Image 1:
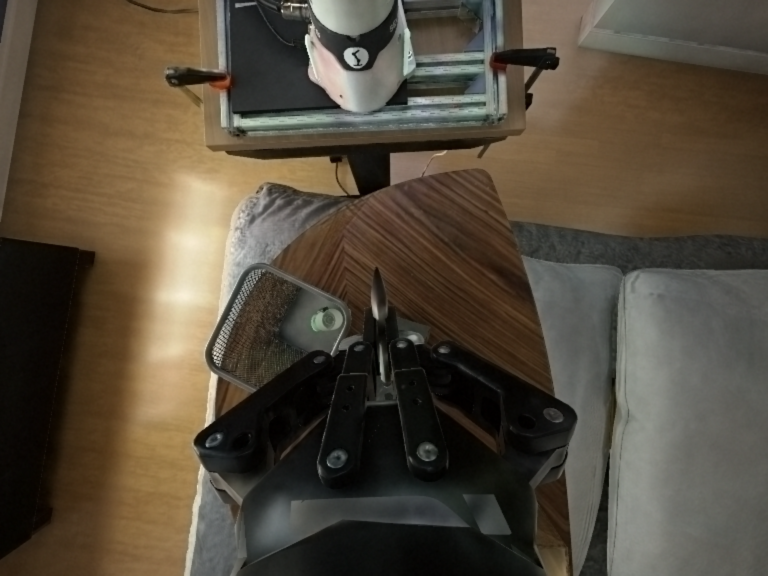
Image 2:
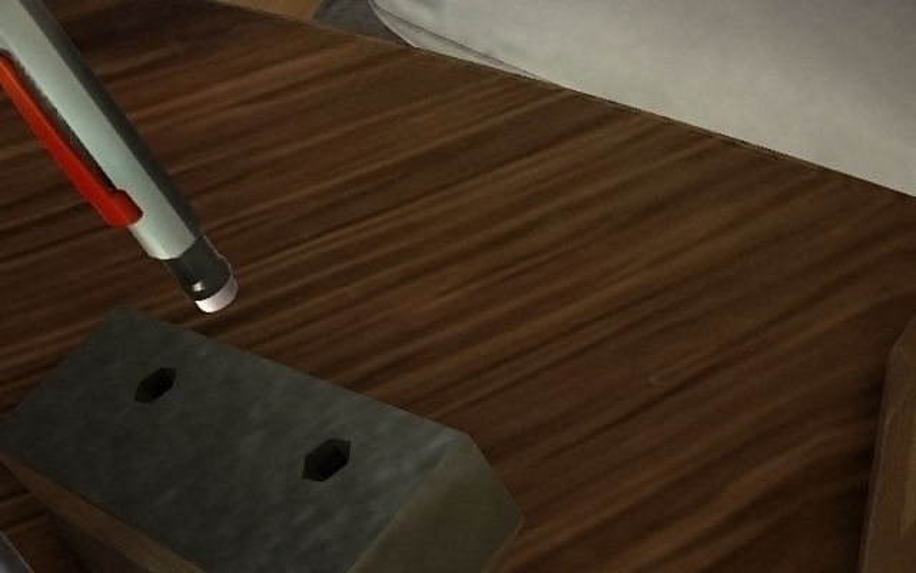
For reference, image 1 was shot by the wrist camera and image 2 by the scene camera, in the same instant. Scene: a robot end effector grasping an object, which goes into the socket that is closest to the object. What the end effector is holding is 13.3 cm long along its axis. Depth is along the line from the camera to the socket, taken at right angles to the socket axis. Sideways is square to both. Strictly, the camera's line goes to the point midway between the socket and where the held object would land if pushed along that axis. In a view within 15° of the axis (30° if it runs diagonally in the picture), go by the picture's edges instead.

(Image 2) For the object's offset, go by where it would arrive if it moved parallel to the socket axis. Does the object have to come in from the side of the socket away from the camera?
No

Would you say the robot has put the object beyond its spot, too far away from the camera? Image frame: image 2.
No

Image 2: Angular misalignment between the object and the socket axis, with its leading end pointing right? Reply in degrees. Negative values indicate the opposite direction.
-0.5

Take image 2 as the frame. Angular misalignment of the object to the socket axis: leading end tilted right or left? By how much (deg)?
left, 0.5 degrees

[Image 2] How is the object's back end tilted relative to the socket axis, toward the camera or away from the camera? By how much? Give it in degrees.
toward, 0.4 degrees

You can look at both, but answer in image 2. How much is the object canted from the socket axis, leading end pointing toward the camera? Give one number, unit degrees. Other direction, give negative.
-0.4

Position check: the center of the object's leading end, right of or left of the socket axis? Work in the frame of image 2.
right

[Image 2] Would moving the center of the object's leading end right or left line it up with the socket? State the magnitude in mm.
left, 2 mm
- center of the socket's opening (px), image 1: [388, 397]
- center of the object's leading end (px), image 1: [387, 384]
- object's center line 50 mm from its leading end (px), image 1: [384, 354]
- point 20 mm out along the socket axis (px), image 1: [387, 388]
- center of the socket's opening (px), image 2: [326, 459]
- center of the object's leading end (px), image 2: [220, 298]
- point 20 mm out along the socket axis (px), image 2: [261, 375]
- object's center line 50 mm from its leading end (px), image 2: [17, 25]
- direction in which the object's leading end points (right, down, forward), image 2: [0.44, 0.70, 0.56]
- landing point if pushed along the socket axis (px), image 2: [342, 457]
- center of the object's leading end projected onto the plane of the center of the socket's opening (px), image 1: [388, 400]

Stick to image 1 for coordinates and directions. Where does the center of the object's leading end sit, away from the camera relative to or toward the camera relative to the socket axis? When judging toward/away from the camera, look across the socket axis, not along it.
toward

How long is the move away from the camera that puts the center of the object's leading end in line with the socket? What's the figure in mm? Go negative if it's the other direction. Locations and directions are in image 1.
3
